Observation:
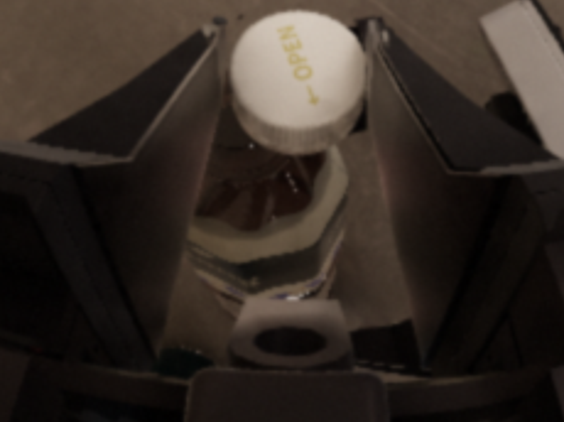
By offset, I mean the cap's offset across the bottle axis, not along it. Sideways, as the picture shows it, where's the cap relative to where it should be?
Too far right
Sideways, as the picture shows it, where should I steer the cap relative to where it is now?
Further left
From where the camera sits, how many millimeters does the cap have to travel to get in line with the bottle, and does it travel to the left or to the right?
15.3 mm, to the left
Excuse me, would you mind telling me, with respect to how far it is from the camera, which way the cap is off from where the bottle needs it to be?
Too near the camera
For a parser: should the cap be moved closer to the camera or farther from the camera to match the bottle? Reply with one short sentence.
It should be moved farther from the camera.
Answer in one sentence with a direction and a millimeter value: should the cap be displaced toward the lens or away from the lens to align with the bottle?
It should be displaced 5.7 mm away from the lens.
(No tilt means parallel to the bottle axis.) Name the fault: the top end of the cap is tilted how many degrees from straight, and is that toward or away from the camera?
6 degrees toward the camera
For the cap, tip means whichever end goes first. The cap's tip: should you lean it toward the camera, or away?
toward
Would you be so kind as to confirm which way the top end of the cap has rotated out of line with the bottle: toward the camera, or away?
Toward
